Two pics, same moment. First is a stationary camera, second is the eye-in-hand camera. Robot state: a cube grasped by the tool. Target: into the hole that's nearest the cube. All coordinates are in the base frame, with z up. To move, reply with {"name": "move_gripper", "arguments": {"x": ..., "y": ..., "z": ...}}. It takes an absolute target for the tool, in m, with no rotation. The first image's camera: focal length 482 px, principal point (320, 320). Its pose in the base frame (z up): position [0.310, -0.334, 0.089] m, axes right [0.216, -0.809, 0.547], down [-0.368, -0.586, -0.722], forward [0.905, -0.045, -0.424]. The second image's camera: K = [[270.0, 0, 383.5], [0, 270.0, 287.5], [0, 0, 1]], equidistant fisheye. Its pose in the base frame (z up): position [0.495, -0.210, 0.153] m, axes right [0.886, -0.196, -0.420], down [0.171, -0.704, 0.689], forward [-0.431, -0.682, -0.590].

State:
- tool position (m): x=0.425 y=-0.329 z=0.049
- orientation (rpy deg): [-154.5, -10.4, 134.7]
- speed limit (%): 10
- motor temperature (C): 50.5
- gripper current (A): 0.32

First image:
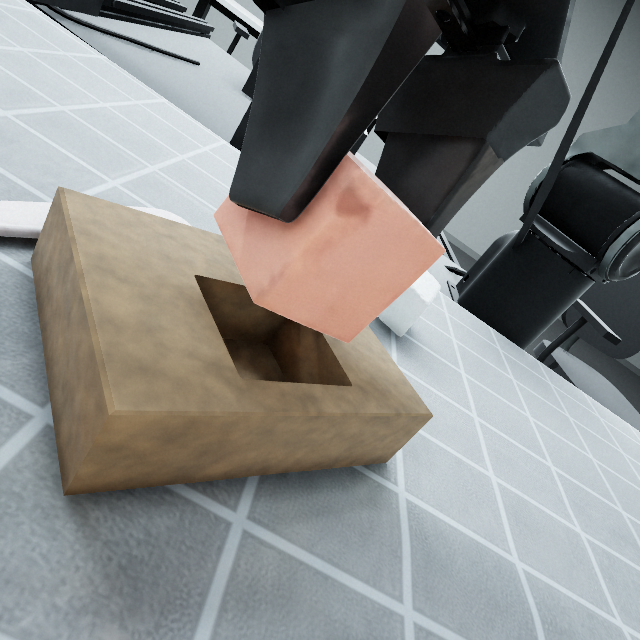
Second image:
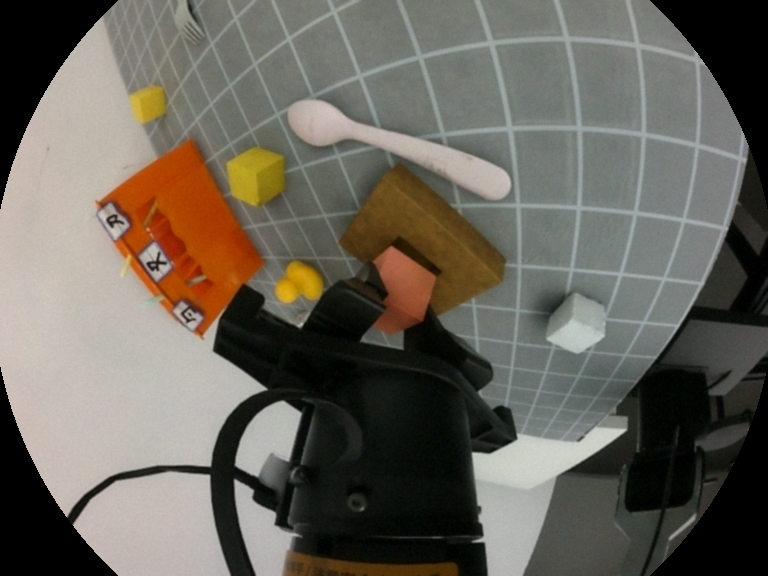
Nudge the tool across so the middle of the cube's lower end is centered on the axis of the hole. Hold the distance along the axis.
{"name": "move_gripper", "arguments": {"x": 0.424, "y": -0.335, "z": 0.049}}
